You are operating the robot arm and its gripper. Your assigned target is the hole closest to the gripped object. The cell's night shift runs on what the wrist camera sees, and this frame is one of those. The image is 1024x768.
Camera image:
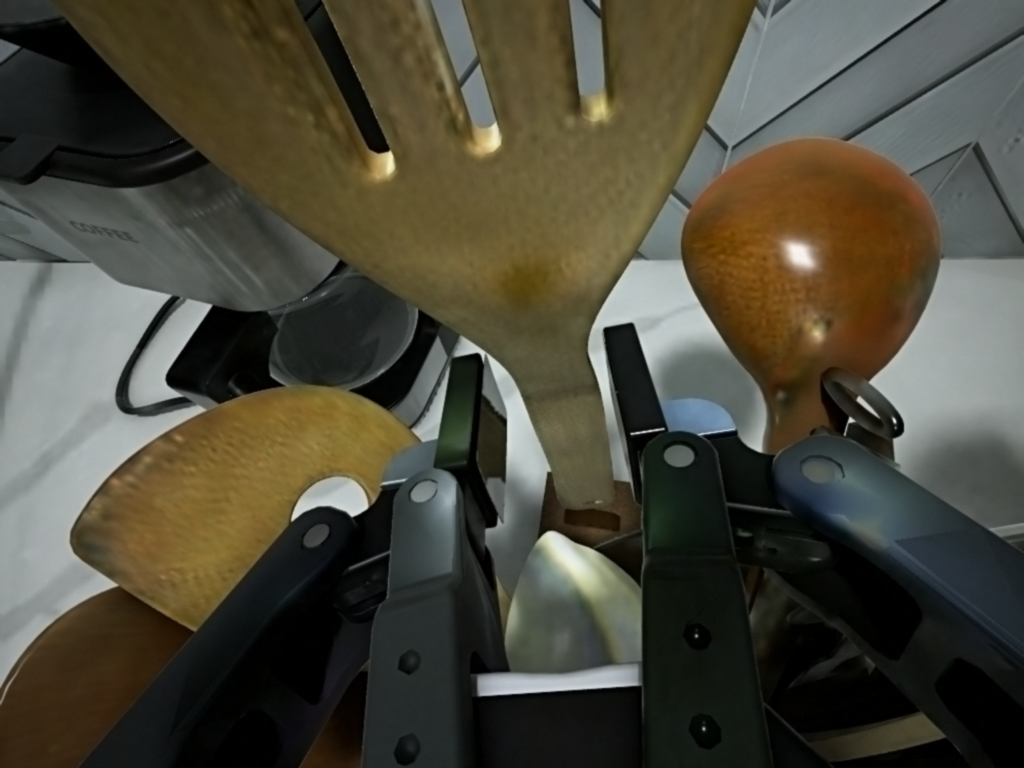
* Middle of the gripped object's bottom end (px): (590,503)
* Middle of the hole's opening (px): (592,518)
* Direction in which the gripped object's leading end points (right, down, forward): [0.20, 0.40, 0.90]
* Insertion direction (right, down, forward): [0.12, 0.48, 0.87]

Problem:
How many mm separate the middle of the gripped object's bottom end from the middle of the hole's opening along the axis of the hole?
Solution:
Can't tell exactly from nearly end-on: about 0 to 30 mm. A side view would settle it.
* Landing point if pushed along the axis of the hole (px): (589,510)
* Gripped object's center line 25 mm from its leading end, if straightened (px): (591,490)
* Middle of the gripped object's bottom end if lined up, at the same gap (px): (592,511)

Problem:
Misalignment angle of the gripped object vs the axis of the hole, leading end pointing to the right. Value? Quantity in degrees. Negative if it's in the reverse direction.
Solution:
4.9

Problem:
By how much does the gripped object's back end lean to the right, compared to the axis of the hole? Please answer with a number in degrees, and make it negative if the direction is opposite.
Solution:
-4.9

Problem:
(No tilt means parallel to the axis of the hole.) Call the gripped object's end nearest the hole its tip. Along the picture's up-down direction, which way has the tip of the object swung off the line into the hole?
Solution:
Upward

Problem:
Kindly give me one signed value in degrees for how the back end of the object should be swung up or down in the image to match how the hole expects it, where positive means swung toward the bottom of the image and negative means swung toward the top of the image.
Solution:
-4.8°

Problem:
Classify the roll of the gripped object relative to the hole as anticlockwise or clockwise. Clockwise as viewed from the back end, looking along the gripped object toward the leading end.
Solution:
Anticlockwise

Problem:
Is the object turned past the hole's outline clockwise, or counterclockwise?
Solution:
counterclockwise

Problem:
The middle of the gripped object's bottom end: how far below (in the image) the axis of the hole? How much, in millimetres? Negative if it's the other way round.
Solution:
-4.5

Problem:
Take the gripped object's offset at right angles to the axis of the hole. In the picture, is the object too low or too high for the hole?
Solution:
It's too high in the picture.
